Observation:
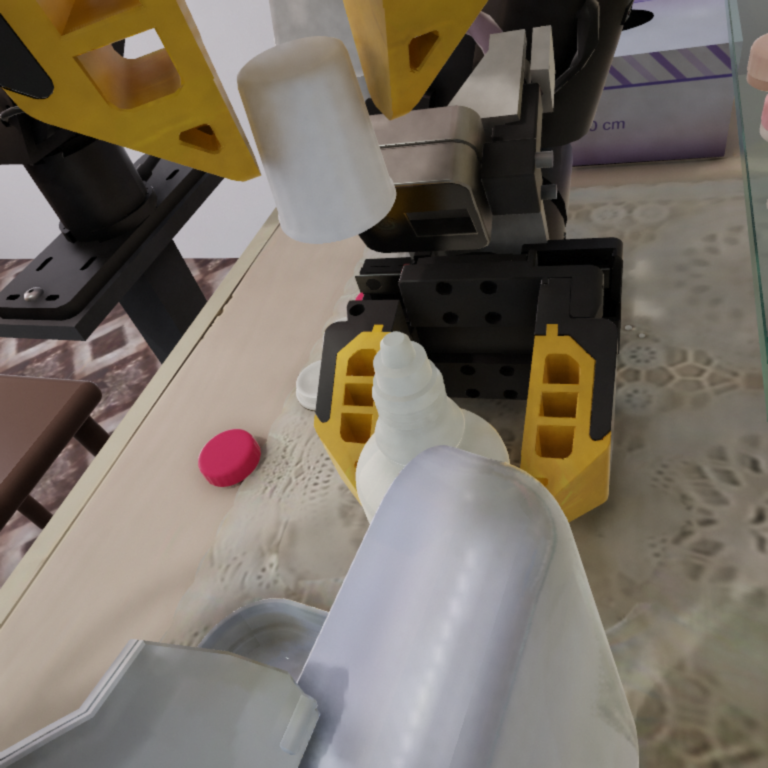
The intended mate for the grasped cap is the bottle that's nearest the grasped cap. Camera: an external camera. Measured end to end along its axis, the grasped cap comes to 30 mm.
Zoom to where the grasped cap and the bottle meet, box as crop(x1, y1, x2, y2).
crop(170, 10, 630, 470)
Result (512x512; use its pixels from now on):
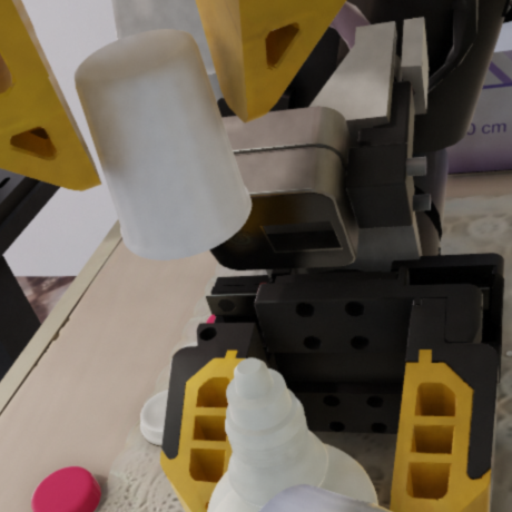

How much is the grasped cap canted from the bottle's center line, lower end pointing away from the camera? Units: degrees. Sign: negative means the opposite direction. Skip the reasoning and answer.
1

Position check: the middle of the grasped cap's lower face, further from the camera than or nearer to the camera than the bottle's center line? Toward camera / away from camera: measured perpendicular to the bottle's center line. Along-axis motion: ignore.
further

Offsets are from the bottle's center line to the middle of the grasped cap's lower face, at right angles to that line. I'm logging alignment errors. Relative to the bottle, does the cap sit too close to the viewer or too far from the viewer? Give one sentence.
It sits too far from the viewer.

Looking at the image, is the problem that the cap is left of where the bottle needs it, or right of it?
It's left of it.
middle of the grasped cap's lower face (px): (187, 221)
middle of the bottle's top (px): (248, 365)
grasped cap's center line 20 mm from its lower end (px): (153, 116)
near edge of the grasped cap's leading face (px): (197, 255)
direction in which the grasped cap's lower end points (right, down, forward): [0.23, 0.67, 0.70]
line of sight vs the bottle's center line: 50 degrees

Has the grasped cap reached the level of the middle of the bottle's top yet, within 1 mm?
no
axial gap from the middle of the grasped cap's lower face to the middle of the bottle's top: 30.6 mm
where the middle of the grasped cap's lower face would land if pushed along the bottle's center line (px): (227, 345)
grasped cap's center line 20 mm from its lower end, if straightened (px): (153, 115)
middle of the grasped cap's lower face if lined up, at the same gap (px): (209, 238)
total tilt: 1 degree
